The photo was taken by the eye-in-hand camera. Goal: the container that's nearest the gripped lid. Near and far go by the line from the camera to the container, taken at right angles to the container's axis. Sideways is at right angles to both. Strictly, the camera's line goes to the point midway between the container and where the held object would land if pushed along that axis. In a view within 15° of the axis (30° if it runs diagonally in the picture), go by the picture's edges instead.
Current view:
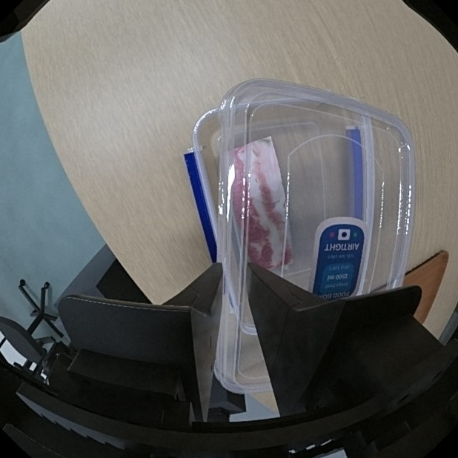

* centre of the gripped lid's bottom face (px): (327, 258)
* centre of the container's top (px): (306, 239)
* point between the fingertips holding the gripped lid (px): (231, 272)
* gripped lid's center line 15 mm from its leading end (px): (339, 265)
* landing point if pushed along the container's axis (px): (309, 237)
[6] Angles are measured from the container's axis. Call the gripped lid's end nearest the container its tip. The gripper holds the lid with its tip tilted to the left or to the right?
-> The tip is tilted to the left.
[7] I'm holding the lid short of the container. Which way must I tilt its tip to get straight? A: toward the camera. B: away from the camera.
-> A
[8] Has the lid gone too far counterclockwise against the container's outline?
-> No
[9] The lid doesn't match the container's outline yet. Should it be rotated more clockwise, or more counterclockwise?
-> It should be rotated more counterclockwise.
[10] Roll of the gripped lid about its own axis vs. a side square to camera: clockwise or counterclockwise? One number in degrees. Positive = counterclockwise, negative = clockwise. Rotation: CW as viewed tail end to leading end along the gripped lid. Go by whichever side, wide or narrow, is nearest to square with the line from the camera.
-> 26.0
